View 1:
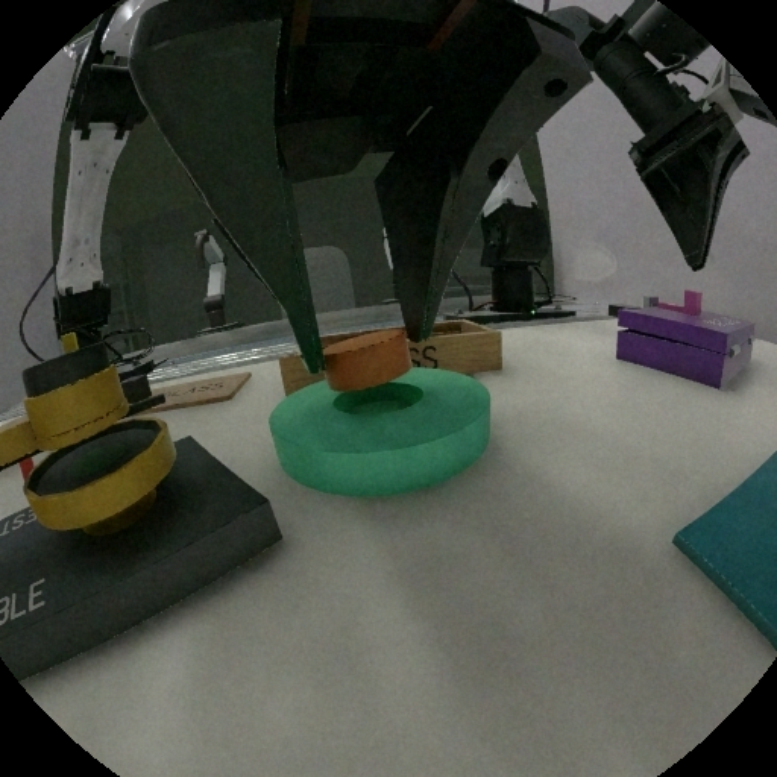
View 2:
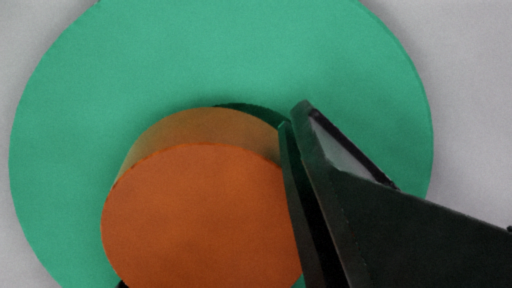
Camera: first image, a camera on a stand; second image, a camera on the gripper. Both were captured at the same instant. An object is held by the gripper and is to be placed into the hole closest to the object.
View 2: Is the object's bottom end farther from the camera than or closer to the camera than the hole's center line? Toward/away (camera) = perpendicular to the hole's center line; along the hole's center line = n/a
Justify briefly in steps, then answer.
View 2: leading end at (213, 192), hole at (234, 186)
View 1: leading end at (370, 375), hole at (378, 396)
Let g be the gap along the axis, d the offset away from view 2's camera, and s the offset to the right in view 2
s ≈ -4.3 mm
In view 2 it looks 0.2 mm out along the axis: 0.48 g + 0.88 d + 0.04 s = 0.2
In view 1 it looks 9.1 mm out along the axis: 0.94 g - 0.3 d - 0.14 s = 9.1
Solving: g = 7.8 mm, d = -3.8 mm
Answer: closer
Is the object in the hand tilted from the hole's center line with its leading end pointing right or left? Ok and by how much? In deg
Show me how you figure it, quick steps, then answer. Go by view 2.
Leading end at (213, 192)
10 mm back along its center line: (210, 221)
If it were straight, that would be at (217, 219)
The difference has a component of 7.4 px left
At about 5.68 px/mm, that's 7.4 / 5.68 = 1.3 mm
Its tail end leans asin(1.3 / 10) = 7° that way, so its leading end points right
Answer: right, 7°
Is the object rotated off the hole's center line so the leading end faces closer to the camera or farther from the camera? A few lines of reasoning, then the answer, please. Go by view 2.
If it were straight, the object would be seen about 29° from end-on
It's seen about 32° from end-on
Its tail end leans 32 - 29 = 3° farther from the camera, so its leading end points closer to the camera
Answer: closer
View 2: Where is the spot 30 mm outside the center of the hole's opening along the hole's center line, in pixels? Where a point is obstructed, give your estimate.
(253, 274)
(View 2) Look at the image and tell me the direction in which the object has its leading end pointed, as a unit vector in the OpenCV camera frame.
[-0.02, -0.44, 0.90]
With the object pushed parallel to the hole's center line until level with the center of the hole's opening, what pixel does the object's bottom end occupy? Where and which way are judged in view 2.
(211, 174)
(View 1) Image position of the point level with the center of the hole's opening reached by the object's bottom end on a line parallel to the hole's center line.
(372, 393)
